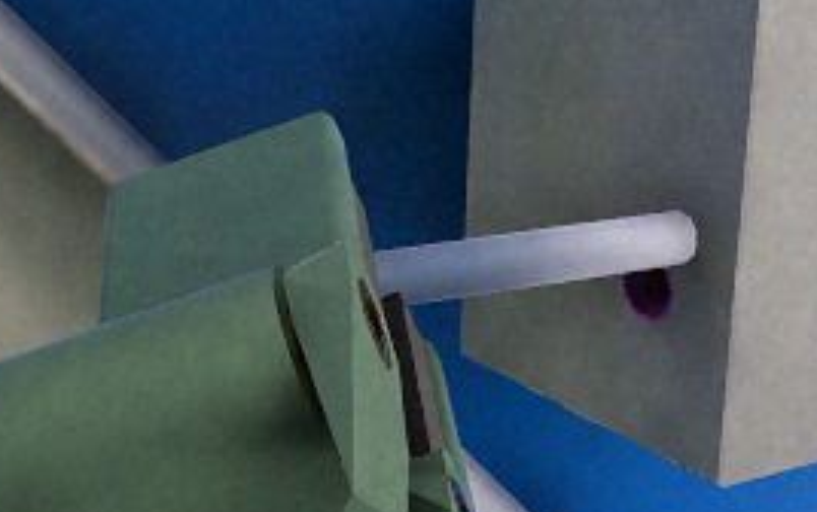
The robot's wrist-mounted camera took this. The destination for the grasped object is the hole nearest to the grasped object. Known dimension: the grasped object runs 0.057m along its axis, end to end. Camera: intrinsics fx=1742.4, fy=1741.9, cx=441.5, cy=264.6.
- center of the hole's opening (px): (647,285)
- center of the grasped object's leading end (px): (687,236)
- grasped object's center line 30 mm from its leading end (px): (439,267)
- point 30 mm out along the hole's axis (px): (434,322)
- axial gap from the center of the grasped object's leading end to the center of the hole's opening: 0.10 cm
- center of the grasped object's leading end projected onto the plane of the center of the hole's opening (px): (694,235)
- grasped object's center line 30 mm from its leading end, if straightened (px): (468,271)
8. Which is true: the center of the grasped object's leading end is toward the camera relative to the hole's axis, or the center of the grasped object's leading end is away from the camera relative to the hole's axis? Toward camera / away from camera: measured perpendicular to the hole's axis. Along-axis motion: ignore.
toward
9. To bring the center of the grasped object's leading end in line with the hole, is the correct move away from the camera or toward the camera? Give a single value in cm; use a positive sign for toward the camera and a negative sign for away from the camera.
-0.96
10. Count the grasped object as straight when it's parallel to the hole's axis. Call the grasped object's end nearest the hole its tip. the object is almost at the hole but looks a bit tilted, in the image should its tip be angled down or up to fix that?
its tip should be angled up.
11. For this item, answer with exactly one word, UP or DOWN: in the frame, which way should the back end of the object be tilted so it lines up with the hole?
DOWN
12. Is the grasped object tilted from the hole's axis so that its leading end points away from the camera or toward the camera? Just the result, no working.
toward
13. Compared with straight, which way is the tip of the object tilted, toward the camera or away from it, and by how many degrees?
Toward the camera, 12.0°
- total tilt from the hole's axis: 12.1°
